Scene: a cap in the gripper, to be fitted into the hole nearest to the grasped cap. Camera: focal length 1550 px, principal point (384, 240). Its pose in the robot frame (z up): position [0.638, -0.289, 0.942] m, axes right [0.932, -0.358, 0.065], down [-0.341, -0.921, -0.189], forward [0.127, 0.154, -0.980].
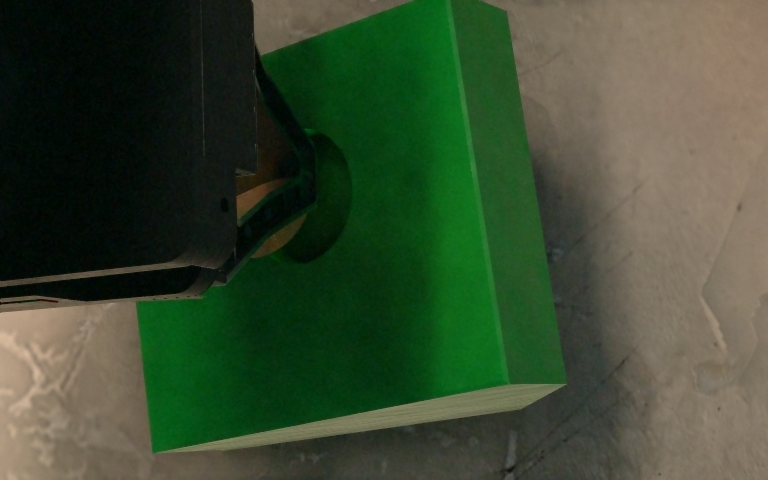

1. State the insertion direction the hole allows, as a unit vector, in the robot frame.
[0.60, -0.14, -0.79]
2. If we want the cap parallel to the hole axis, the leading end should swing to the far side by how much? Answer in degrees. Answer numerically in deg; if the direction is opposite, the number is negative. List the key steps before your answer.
If it were straight, the cap would be seen about 39° from end-on
It's seen about 35° from end-on
Its back end leans 39 - 35 = 4° to the near side, so its leading end points to the far side
=> -4
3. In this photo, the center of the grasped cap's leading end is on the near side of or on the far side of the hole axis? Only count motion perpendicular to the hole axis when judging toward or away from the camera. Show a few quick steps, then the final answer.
Leading end at (257, 196), hole at (296, 196)
Gap along the axis ≈ 5.2 mm
Pushed straight in, it lands at (271, 198)
Its miss has a component of 24.6 px to the far side
Scale that way ≈ 3.31 px/mm
Offset = 24.6 / 3.31 = 7.4 mm
=> far side
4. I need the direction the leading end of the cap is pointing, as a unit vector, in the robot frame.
[0.45, -0.24, -0.86]
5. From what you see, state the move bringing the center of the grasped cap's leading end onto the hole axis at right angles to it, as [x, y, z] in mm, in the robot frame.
[5.5, -2.5, 4.6]
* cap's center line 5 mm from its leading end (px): (246, 190)
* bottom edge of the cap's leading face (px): (241, 257)
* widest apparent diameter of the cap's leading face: 127 px
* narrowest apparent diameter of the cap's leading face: 104 px
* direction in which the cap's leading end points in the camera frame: [0.45, 0.23, 0.86]
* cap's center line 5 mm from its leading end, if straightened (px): (244, 194)
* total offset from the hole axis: 7.6 mm
